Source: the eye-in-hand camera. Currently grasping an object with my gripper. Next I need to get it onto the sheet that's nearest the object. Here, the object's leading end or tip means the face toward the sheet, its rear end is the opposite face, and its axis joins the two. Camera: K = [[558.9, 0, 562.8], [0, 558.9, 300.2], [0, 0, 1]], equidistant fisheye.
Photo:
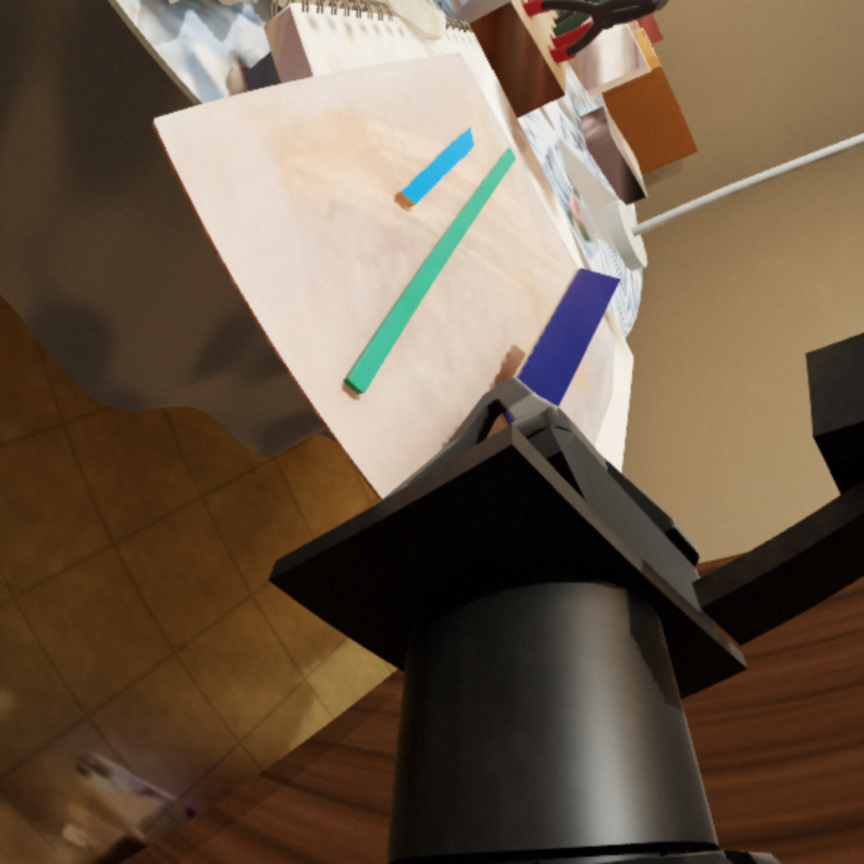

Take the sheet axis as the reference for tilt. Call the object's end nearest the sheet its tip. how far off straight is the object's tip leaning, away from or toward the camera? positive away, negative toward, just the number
+19°
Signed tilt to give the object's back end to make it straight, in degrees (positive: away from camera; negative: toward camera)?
+19°
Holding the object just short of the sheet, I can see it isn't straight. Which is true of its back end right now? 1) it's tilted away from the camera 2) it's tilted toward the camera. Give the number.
2
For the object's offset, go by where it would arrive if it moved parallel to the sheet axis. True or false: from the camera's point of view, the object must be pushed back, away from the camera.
True
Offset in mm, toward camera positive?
24.8 mm
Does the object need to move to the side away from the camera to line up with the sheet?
Yes
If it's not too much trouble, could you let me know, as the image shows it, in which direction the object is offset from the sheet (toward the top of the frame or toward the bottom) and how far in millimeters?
Toward the bottom of the frame, 28.1 mm
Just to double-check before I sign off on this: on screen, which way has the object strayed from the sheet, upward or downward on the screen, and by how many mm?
Downward, 28.1 mm
